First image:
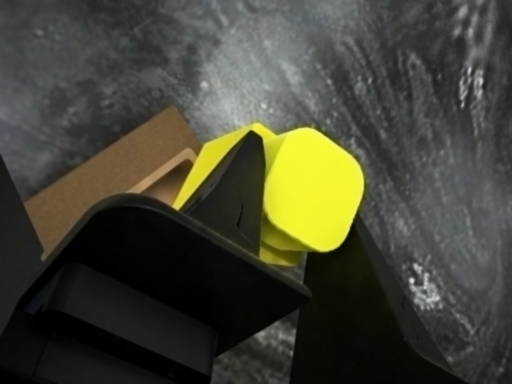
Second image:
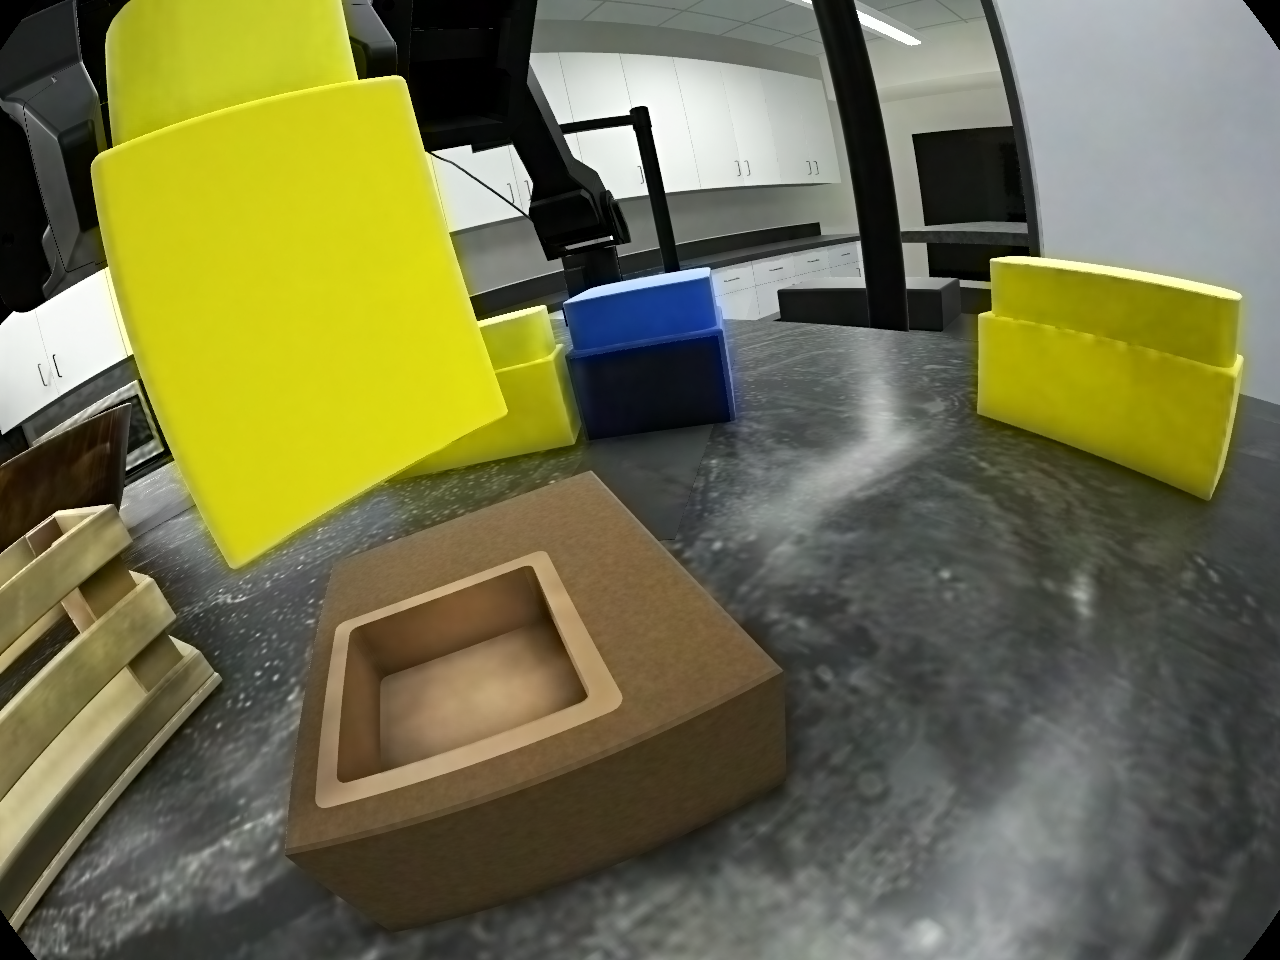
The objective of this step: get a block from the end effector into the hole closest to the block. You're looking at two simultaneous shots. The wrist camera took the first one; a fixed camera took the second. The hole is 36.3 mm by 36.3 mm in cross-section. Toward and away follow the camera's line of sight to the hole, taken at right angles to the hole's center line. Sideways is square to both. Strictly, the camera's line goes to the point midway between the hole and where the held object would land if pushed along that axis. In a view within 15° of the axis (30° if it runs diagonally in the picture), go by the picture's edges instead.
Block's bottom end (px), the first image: (222, 201)
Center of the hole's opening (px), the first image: (181, 216)
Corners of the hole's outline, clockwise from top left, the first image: (120, 207), (188, 156), (236, 223), (175, 278)
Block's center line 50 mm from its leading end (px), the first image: (300, 191)
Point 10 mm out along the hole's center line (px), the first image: (190, 213)
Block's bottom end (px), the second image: (341, 468)
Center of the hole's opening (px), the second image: (445, 660)
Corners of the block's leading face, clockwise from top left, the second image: (225, 511), (408, 410), (514, 412), (232, 574)
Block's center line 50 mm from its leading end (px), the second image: (223, 82)
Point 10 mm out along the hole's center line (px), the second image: (418, 609)
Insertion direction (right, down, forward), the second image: [0.20, 0.88, 0.42]
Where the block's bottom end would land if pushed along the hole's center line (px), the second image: (445, 677)
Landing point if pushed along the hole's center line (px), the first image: (189, 211)
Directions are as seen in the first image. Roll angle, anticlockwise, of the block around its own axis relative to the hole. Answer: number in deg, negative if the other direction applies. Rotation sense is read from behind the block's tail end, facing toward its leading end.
25
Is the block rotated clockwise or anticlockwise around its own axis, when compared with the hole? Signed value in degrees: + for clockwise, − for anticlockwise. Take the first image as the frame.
-25
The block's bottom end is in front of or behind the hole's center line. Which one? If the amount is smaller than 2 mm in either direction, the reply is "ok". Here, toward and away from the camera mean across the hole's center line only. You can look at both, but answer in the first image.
Behind
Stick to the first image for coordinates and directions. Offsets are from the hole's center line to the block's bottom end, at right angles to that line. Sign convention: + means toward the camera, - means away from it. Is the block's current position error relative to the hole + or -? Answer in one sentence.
The error is -.
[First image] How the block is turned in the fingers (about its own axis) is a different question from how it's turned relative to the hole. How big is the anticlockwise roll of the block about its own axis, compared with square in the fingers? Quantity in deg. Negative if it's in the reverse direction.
1
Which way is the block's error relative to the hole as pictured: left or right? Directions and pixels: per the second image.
Left
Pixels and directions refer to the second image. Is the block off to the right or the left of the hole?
It's off to the left.
